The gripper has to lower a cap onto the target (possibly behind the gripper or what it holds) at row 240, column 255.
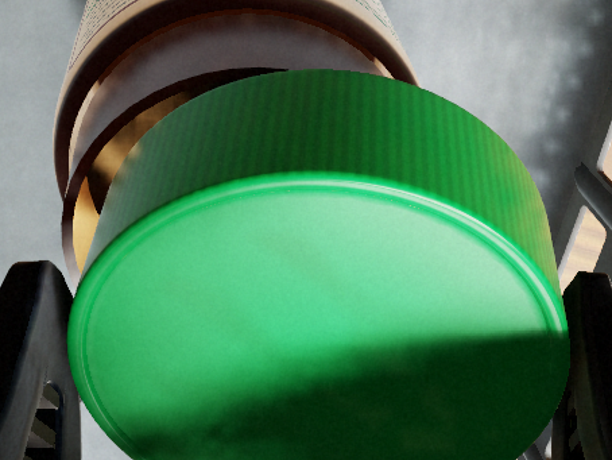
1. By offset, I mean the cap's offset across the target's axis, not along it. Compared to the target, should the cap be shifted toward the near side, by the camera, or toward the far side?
Toward the near side, 1 mm.
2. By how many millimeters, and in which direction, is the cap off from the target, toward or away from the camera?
1 mm away from the camera
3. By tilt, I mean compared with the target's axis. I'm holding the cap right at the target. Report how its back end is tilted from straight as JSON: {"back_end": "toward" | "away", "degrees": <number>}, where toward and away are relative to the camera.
{"back_end": "away", "degrees": 4.9}
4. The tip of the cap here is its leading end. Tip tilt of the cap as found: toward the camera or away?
As found, the tip is tilted 4.9° toward the camera.
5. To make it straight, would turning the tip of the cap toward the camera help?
No
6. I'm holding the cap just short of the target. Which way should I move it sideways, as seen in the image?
Left.
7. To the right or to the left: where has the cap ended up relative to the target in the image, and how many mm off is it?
To the right, 10 mm
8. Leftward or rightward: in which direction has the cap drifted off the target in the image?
Rightward
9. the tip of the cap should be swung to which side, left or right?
left
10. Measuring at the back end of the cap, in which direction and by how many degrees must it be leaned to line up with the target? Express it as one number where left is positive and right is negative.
-9.4°
